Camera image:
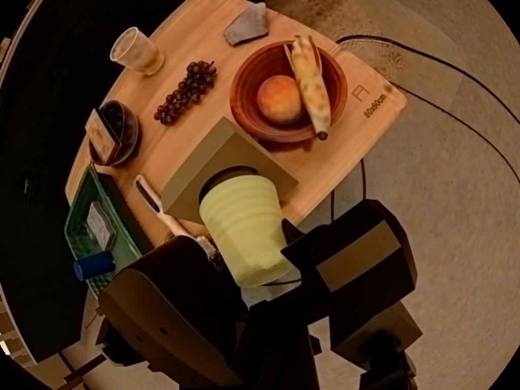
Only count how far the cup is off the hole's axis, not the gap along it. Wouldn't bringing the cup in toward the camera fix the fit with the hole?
No

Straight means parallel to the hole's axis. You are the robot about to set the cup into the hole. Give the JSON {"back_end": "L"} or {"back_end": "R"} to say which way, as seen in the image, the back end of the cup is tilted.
{"back_end": "L"}

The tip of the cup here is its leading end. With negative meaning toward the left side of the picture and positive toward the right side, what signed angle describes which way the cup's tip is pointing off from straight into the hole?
+4.5°
